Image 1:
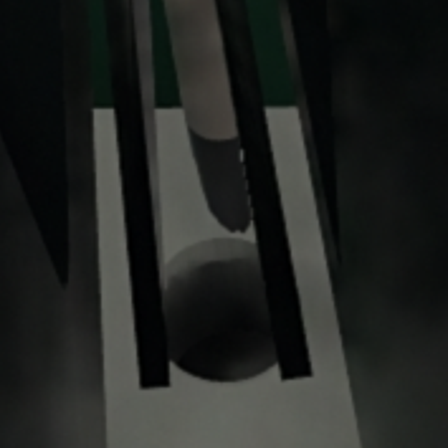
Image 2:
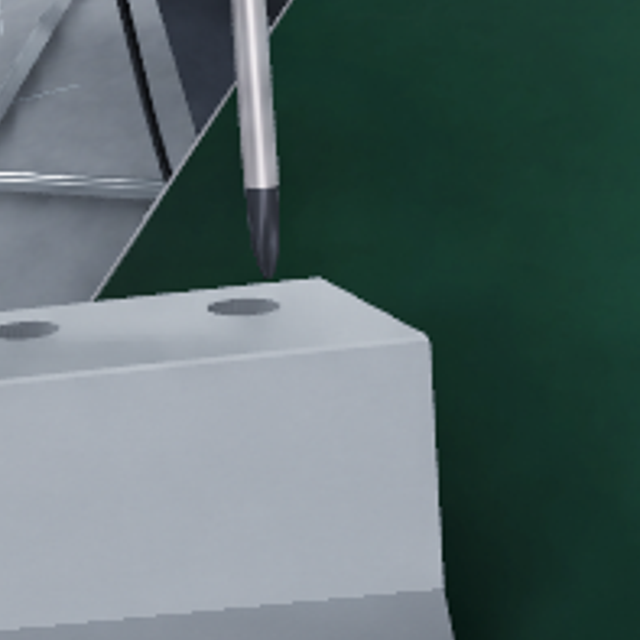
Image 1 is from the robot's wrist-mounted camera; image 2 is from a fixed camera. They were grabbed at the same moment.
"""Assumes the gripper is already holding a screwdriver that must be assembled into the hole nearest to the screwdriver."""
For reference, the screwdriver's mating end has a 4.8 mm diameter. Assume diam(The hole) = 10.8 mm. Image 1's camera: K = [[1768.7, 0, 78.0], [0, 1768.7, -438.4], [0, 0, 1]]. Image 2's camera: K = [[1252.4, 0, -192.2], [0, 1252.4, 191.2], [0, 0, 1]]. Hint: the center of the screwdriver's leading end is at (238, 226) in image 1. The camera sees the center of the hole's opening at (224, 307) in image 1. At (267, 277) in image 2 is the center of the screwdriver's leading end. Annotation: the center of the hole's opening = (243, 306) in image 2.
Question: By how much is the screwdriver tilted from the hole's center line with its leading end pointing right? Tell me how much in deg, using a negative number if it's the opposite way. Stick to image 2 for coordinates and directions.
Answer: -1
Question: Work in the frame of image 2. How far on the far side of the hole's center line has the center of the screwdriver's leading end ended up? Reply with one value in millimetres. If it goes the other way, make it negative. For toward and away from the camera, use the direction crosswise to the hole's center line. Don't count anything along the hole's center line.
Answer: -0.2
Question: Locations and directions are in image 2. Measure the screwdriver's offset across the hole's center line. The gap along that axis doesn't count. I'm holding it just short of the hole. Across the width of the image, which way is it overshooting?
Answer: To the right.
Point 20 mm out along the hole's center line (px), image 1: (200, 143)
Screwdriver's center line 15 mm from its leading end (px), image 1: (218, 97)
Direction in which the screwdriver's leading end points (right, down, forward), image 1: [0.14, 0.79, 0.60]
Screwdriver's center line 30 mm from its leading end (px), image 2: (255, 78)
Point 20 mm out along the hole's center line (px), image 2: (233, 176)
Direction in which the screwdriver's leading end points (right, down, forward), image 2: [0.10, 0.99, 0.12]
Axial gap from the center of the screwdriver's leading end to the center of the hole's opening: 4.4 mm
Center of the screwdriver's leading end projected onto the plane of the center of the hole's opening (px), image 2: (269, 306)
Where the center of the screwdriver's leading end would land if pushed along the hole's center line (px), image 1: (242, 260)
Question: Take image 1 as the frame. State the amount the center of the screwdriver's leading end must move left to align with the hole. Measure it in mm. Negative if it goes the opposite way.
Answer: 1.7
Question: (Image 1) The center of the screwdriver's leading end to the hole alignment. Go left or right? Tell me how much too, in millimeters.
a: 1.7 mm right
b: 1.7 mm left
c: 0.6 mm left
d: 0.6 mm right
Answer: b
